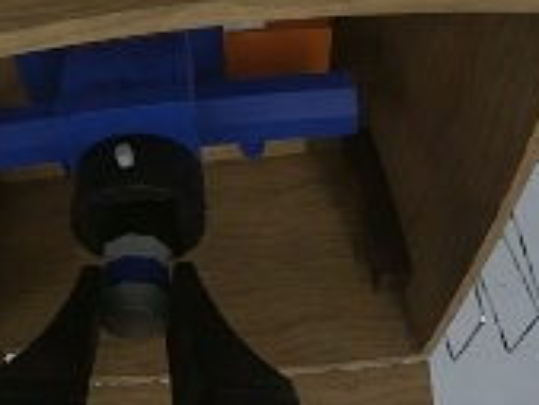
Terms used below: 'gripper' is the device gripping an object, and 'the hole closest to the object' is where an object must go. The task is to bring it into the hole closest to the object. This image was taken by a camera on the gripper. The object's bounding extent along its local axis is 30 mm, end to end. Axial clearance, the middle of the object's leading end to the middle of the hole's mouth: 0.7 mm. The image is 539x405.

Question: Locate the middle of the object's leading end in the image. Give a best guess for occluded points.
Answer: [136, 249]
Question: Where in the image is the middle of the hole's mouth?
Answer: [137, 230]
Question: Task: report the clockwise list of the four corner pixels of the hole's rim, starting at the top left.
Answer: [85, 205], [174, 197], [184, 252], [105, 258]
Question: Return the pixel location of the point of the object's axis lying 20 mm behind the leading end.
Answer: [134, 300]
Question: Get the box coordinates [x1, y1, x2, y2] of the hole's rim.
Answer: [85, 197, 184, 258]
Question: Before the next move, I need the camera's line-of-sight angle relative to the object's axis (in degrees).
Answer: 55
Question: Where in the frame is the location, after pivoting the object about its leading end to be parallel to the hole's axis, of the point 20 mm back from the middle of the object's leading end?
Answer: [134, 300]
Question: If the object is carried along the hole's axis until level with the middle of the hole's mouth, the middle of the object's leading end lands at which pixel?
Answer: [136, 248]
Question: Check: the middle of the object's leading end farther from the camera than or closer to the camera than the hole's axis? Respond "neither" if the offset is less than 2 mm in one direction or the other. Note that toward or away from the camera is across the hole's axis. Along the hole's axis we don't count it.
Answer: Farther
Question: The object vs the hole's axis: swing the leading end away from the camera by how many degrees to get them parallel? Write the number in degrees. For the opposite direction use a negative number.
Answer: 0
